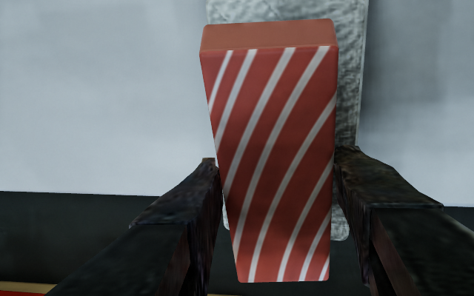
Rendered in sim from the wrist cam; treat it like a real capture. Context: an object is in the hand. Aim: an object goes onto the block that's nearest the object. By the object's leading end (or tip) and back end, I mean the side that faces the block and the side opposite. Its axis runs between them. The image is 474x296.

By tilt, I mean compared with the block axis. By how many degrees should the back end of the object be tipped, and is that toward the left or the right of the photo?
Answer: 12°, toward the left.

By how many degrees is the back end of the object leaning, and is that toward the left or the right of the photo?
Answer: 12°, toward the right.

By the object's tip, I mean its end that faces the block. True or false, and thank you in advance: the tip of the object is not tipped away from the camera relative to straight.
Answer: True

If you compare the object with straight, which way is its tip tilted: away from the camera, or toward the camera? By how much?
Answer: Toward the camera, 9 degrees
